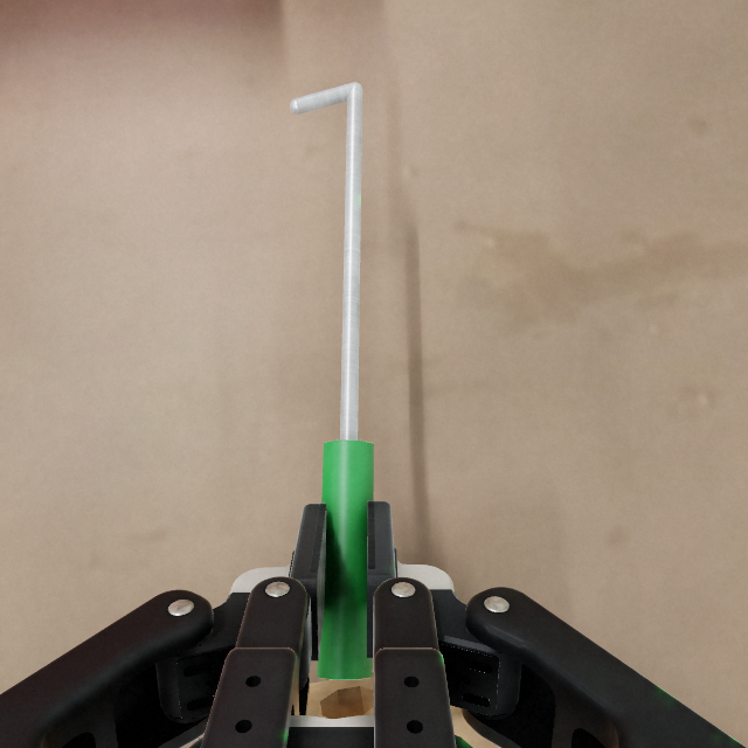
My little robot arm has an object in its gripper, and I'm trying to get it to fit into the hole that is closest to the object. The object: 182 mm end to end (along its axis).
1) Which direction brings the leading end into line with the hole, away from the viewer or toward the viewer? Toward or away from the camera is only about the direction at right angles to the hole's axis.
Away
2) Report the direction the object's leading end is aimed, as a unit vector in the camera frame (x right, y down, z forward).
[-0.01, 0.96, -0.29]
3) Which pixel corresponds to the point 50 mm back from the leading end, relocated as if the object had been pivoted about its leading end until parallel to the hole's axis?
(313, 484)
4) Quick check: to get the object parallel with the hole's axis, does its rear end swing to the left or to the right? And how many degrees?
Left, 11.1°
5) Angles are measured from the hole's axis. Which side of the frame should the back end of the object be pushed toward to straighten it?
Left
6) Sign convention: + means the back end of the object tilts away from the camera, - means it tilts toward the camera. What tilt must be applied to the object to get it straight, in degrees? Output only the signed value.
-17.8
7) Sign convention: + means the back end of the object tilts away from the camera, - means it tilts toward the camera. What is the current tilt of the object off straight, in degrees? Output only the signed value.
+17.8
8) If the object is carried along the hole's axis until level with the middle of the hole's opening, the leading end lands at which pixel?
(350, 710)
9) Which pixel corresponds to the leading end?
(344, 676)
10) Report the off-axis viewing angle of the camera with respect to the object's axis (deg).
82.2°
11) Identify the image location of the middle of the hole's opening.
(348, 702)
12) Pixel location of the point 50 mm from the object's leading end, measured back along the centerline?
(348, 479)
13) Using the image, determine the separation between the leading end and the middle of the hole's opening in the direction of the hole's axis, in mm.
9.0 mm
